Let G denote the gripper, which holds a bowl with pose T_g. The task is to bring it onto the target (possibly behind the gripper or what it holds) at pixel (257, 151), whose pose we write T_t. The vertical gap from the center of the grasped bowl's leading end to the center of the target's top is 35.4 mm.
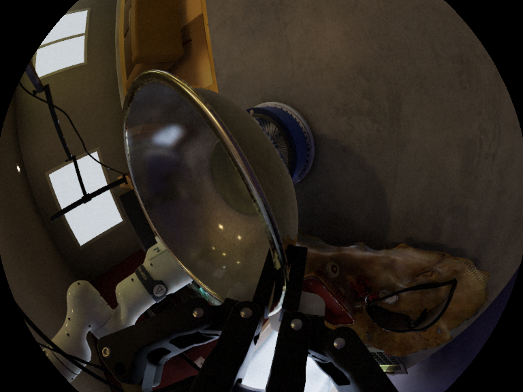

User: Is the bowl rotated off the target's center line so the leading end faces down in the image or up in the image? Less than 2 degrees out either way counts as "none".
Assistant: none
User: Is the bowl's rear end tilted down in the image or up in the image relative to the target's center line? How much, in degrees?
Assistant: 1 degree down
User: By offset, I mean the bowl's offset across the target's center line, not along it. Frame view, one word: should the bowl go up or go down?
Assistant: up
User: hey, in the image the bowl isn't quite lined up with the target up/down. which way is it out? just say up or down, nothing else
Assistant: down
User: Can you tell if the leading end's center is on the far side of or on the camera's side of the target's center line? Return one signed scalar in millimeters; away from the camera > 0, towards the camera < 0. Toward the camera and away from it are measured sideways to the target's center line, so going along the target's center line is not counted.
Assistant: 5.7
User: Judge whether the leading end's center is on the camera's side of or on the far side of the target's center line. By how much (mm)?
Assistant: 5.7 mm to the far side
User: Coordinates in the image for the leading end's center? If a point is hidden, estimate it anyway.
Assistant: [237, 178]
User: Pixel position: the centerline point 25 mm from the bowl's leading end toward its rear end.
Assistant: [218, 188]
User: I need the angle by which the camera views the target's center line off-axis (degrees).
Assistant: 42
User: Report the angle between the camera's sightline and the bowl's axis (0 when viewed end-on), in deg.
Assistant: 51
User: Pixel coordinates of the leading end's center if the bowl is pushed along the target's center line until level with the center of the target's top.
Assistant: [260, 167]
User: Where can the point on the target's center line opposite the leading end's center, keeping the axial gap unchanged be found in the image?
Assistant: [233, 161]
